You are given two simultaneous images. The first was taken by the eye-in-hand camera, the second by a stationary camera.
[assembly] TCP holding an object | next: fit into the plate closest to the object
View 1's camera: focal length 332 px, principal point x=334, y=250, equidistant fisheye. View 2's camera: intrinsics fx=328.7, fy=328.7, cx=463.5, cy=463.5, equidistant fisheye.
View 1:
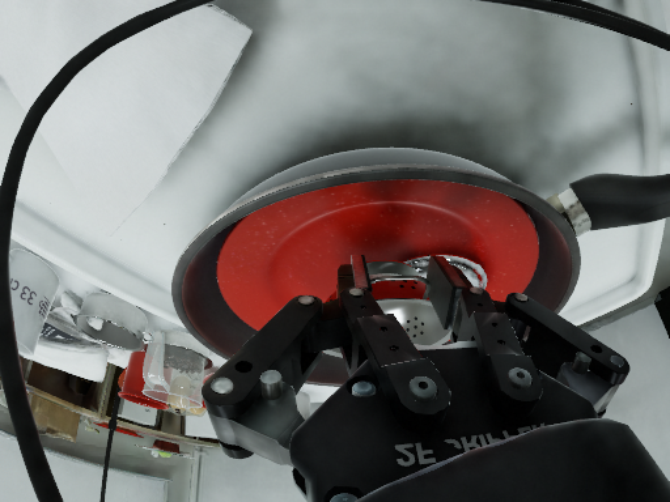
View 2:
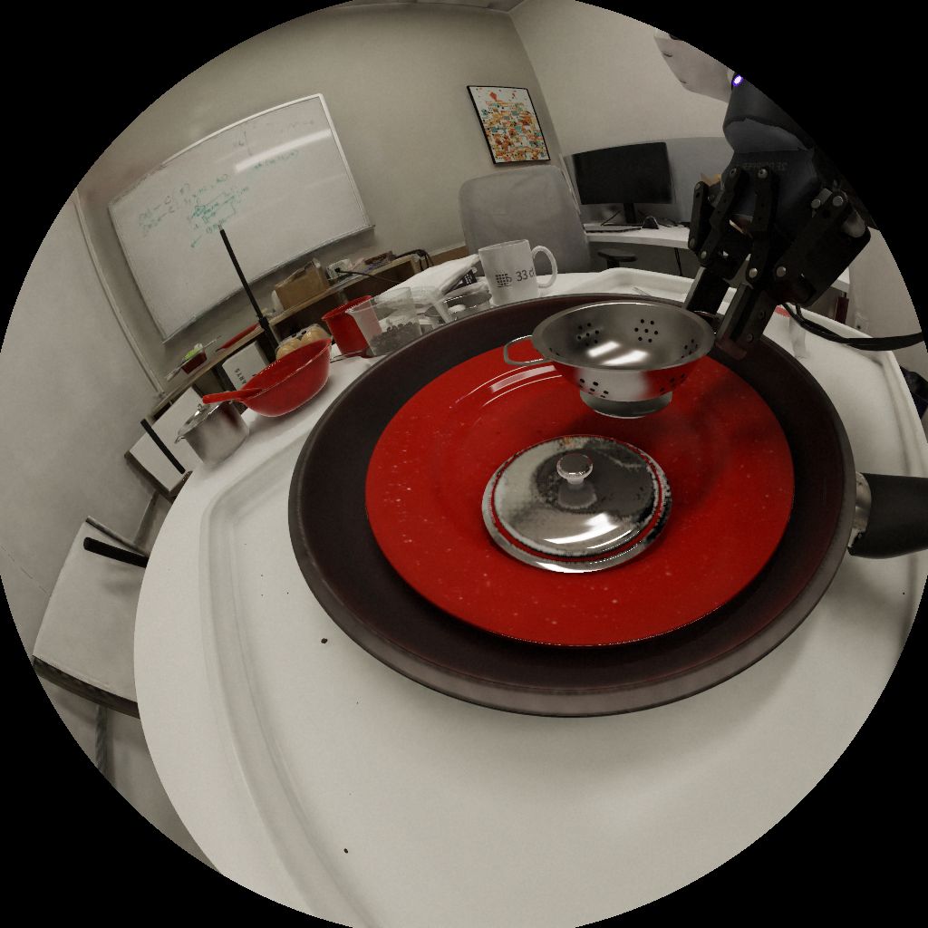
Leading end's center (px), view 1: x=379, y=282
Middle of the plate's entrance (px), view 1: x=381, y=297
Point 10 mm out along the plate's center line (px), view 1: x=382, y=308
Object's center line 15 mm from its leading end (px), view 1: x=380, y=301
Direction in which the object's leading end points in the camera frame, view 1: [0.00, -0.80, 0.59]
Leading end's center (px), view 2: x=626, y=390
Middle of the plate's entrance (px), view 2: x=576, y=413
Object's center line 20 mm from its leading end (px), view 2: x=624, y=360
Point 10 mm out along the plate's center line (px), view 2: x=575, y=399
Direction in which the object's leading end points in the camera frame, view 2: [0.30, 0.72, 0.62]
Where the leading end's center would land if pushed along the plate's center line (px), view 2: x=625, y=400
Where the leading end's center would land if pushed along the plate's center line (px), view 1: x=378, y=274
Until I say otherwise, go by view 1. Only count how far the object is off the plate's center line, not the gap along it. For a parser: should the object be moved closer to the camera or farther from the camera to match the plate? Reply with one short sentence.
It should be moved farther from the camera.
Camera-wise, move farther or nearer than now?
Farther
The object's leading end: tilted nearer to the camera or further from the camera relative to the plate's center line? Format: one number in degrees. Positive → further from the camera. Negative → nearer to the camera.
-2
